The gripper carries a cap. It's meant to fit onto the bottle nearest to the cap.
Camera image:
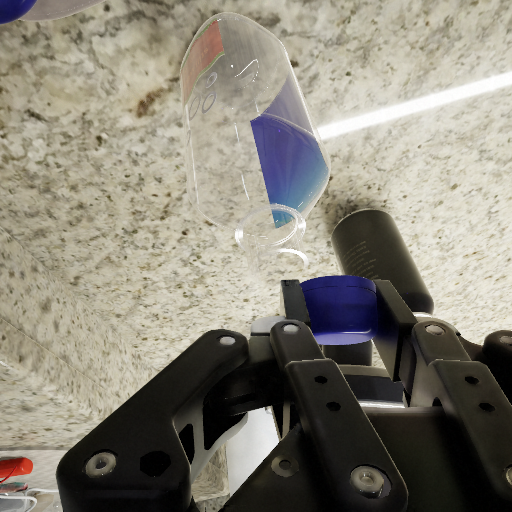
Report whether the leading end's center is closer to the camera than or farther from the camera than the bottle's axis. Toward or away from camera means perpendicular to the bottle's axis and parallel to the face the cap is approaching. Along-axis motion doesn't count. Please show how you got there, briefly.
Leading end at [334, 287], bottle at [278, 268]
Gap along the axis ≈ 17.6 mm
Pushed straight on, it lands at [323, 252]
Its miss has a component of 3.8 px closer to the camera
Scale that way ≈ 1.46 px/mm
Offset = 3.8 / 1.46 = 2.6 mm
Answer: Closer
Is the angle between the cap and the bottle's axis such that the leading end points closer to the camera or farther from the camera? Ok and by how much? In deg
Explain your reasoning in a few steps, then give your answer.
Leading end at [334, 287]
10 mm back along its center line: [336, 313]
If it were straight, that would be at [341, 309]
The difference has a component of 3.6 px farther from the camera
At about 1.35 px/mm, that's 3.6 / 1.35 = 2.7 mm
Its back end leans asin(2.7 / 10) = 16° that way, so its leading end points closer to the camera
Answer: Closer, 16°
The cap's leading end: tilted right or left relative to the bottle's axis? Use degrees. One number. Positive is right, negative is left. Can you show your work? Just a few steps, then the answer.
Leading end at [334, 287]
10 mm back along its center line: [336, 313]
If it were straight, that would be at [341, 309]
The difference has a component of 5.8 px left
At about 2.72 px/mm, that's 5.8 / 2.72 = 2.1 mm
Its back end leans asin(2.1 / 10) = 12° that way, so its leading end points right
Answer: +12
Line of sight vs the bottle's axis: 53°
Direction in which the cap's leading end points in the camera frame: [0.01, -0.93, 0.37]
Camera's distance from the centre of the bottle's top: 18.0 cm
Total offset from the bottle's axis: 19.7 mm
